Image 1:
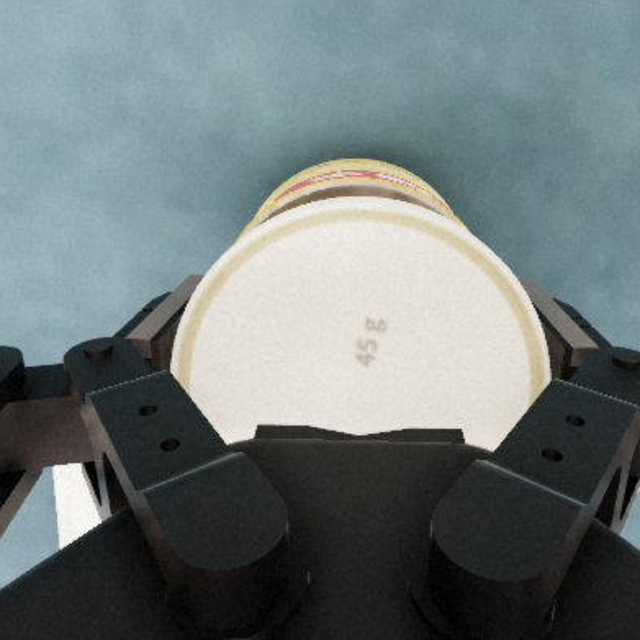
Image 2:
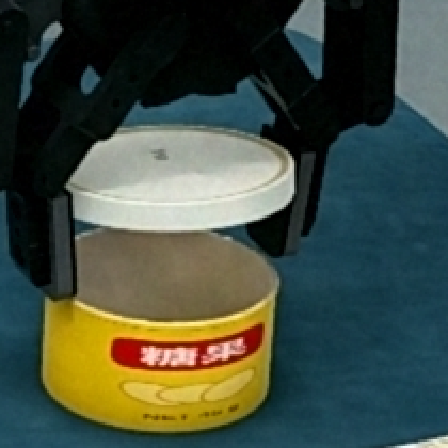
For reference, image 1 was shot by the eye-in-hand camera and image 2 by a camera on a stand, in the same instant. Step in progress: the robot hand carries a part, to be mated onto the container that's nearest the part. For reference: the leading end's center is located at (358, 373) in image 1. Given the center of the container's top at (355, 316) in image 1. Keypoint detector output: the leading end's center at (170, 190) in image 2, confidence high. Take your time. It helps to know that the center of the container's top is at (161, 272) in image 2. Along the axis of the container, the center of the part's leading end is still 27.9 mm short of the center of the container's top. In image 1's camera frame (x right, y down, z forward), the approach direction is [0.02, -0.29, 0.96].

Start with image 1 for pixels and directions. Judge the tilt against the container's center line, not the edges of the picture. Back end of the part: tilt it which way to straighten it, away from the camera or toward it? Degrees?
Away from the camera, 7°
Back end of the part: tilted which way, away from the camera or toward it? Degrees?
Toward the camera, 7°
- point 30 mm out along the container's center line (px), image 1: (356, 374)
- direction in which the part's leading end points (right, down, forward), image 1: [0.03, -0.17, 0.98]
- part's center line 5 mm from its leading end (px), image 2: (169, 175)
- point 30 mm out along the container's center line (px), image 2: (167, 183)
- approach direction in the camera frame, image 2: [-0.09, 0.88, 0.46]
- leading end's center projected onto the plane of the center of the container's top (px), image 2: (164, 273)
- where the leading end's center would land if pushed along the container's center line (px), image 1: (357, 319)
